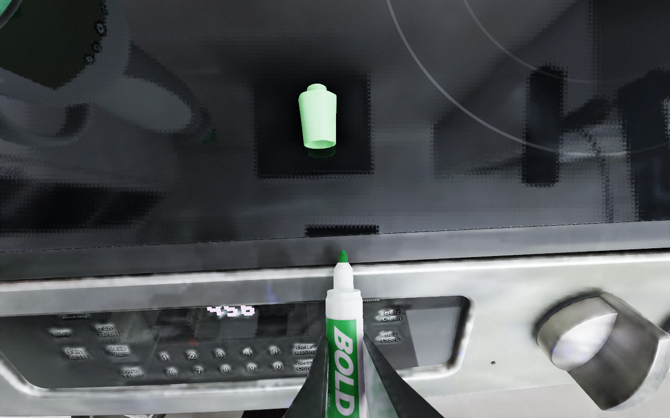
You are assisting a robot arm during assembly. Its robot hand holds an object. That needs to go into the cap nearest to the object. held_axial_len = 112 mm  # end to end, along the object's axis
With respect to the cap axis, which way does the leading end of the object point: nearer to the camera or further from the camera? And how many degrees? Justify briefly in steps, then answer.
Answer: Leading end at (342, 250)
50 mm back along its center line: (345, 361)
If it were straight, that would be at (348, 351)
The difference has a component of 11.1 px nearer to the camera
At about 1.23 px/mm, that's 11.1 / 1.23 = 9.0 mm
Its tail end leans asin(9.0 / 50) = 10° that way, so its leading end points further from the camera
Answer: 10 deg further
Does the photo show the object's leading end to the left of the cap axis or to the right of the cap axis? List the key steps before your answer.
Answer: Leading end at (342, 250), cap at (320, 144)
Gap along the axis ≈ 52.7 mm
Pushed straight in, it lands at (336, 144)
Its miss has a component of 16.4 px to the right
Scale that way ≈ 2.02 px/mm
Offset = 16.4 / 2.02 = 8.1 mm
Answer: right
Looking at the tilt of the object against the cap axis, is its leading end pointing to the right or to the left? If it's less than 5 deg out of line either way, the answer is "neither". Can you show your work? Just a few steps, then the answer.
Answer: Leading end at (342, 250)
50 mm back along its center line: (345, 361)
If it were straight, that would be at (348, 351)
The difference has a component of 4.5 px to the left
At about 2.11 px/mm, that's 4.5 / 2.11 = 2.1 mm
Its tail end leans asin(2.1 / 50) = 2° that way, so its leading end points to the right
Answer: neither
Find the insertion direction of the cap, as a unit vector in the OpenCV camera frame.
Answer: [-0.06, -1.00, 0.02]
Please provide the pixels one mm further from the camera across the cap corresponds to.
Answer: 0.6
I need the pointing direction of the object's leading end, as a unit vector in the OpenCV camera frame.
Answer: [-0.02, -0.98, 0.20]
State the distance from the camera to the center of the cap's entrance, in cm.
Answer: 12.6 cm
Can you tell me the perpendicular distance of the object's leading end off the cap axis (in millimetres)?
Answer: 8.3
